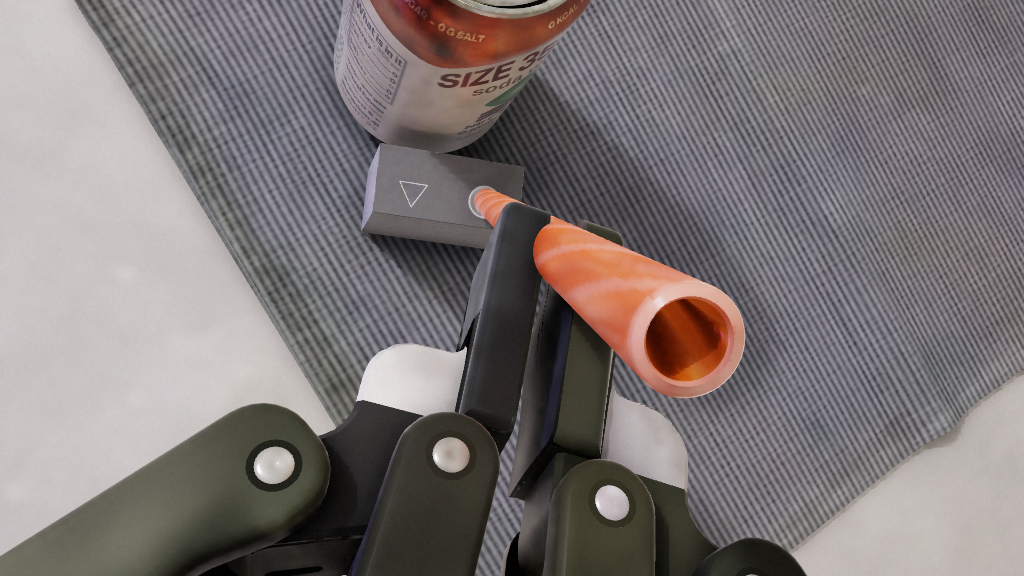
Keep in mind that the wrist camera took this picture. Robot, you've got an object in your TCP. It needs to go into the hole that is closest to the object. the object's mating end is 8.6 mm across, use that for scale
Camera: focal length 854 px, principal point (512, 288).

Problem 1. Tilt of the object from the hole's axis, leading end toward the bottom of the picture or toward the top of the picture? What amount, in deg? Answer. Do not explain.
14° up
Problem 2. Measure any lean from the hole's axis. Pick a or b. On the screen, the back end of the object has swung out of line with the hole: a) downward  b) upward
a
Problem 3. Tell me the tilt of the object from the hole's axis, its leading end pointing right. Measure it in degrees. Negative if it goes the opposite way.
9
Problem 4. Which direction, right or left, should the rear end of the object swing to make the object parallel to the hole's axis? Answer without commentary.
Right
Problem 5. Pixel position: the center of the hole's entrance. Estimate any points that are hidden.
(484, 202)
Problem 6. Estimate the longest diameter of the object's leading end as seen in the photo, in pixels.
26
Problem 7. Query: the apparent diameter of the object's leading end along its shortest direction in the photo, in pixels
26
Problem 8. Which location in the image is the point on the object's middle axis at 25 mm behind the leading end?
(491, 204)
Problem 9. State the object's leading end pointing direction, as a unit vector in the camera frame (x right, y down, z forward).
[-0.09, -0.14, 0.99]
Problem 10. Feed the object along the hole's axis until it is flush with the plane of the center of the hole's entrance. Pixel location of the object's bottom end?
(485, 202)
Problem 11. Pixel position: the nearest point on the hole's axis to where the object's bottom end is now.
(486, 200)
